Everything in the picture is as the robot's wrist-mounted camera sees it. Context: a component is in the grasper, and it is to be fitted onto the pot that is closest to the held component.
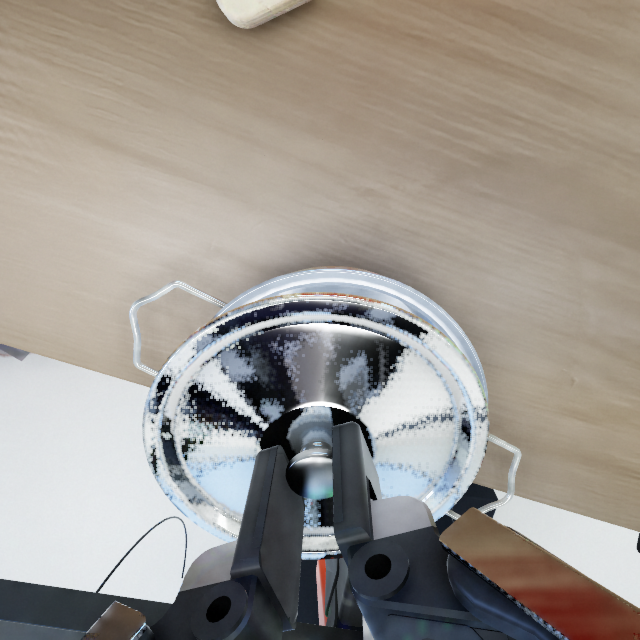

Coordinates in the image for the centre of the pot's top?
(331, 419)

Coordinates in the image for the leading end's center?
(317, 442)

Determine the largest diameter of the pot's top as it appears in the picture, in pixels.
312

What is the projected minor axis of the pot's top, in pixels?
269

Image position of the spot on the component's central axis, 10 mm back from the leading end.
(317, 468)

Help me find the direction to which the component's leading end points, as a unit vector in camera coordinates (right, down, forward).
[-0.02, -0.46, 0.89]

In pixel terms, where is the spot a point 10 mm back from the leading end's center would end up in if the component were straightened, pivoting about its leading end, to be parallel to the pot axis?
(315, 464)

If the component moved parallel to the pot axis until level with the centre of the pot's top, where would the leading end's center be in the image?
(318, 419)

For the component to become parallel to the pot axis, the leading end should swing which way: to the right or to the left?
right

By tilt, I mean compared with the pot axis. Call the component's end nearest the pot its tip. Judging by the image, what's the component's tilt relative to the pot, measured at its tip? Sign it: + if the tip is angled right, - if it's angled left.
-4°

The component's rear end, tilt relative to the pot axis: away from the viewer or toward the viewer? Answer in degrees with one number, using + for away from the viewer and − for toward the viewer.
7

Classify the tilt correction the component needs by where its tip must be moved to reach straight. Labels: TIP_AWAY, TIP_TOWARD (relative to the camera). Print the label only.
TIP_AWAY

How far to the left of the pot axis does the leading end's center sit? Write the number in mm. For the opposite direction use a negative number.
4.1

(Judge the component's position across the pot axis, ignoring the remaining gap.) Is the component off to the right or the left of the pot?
It's off to the left.
